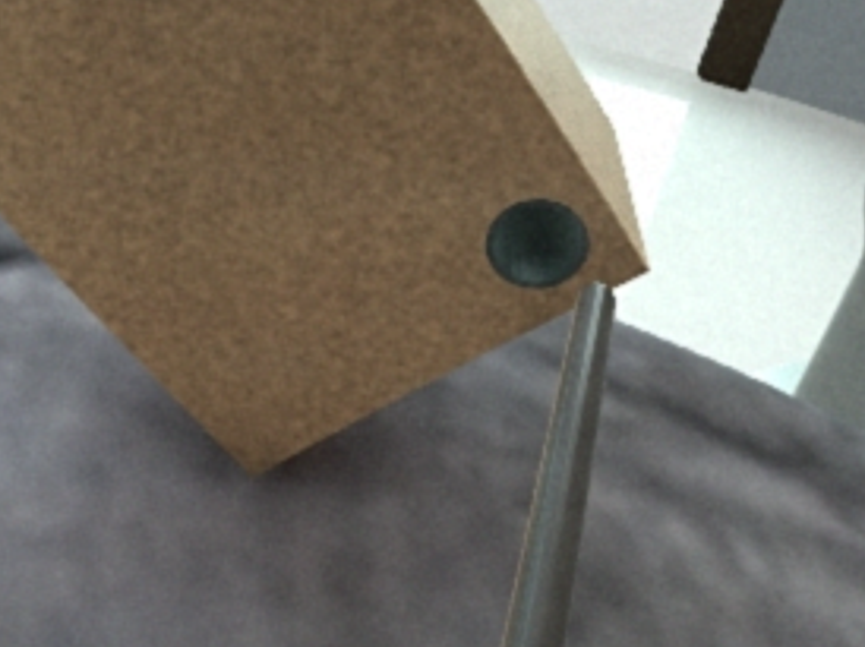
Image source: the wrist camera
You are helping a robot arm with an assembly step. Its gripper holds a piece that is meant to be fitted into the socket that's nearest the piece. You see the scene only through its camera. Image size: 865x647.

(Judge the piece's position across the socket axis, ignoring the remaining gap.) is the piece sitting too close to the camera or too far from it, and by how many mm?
too close to the camera, 1.0 mm
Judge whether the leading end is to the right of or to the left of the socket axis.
right
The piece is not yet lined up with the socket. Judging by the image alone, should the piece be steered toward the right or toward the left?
Toward the left
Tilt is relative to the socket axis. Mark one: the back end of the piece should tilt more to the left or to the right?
right
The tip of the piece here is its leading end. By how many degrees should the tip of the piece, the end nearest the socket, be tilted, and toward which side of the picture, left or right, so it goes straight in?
10° to the left
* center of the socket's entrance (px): (537, 245)
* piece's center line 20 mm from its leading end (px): (576, 413)
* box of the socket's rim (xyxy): [493, 206, 581, 281]
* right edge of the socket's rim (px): (581, 240)
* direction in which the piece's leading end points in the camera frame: [0.14, -0.71, 0.69]
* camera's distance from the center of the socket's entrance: 12.8 cm
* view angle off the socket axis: 29°
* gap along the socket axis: 13.9 mm
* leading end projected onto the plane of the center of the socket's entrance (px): (587, 231)
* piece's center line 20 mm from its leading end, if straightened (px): (615, 415)
